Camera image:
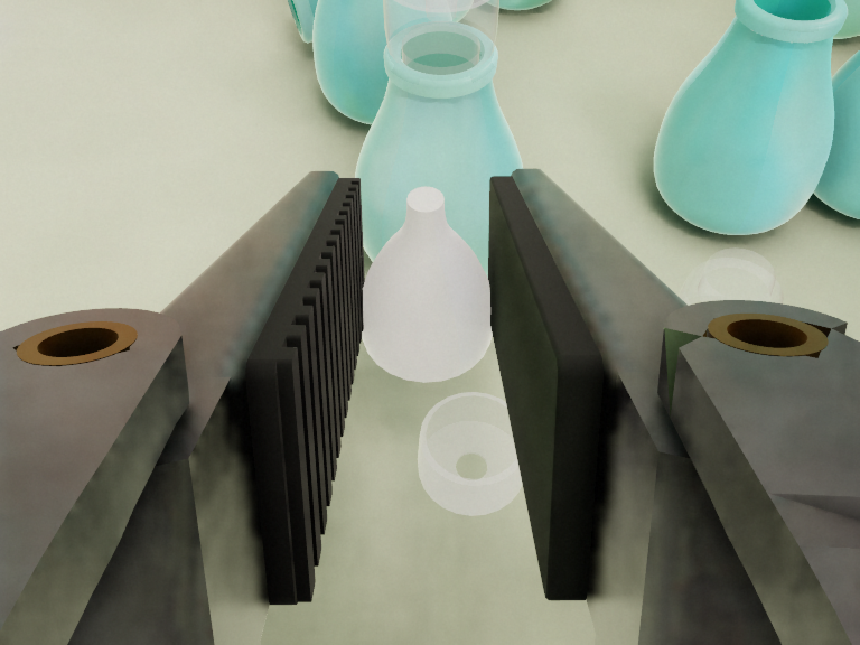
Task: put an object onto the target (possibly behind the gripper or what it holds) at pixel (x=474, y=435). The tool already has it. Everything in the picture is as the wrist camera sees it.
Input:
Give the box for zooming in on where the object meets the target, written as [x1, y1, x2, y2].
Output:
[250, 140, 670, 560]
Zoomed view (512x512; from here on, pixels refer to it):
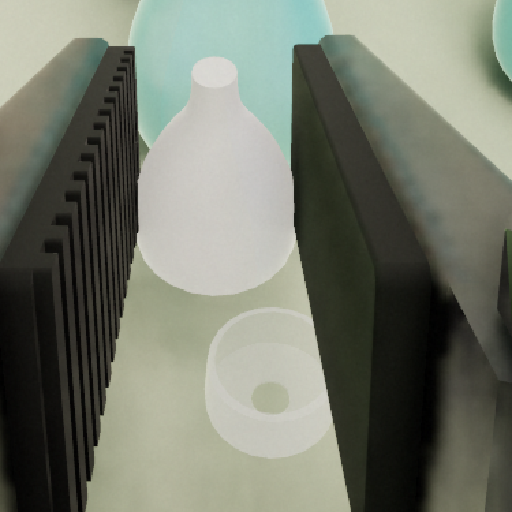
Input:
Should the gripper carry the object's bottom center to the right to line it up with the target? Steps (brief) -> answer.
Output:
Bottom at [216, 229], target at [273, 360]
Gap along the axis ≈ 29.0 mm
Pushed straight on, it lands at [216, 355]
Its miss has a component of 56.7 px to the left
Scale that way ≈ 6.92 px/mm
Offset = 56.7 / 6.92 = 8.2 mm
Answer: yes
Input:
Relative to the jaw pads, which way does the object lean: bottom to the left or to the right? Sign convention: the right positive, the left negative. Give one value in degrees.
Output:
0
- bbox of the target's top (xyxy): [207, 305, 339, 420]
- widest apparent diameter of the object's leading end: 162 px
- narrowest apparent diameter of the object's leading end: 127 px
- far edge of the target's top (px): [274, 305]
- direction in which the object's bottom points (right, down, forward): [0.00, 0.62, 0.78]
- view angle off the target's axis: 31°
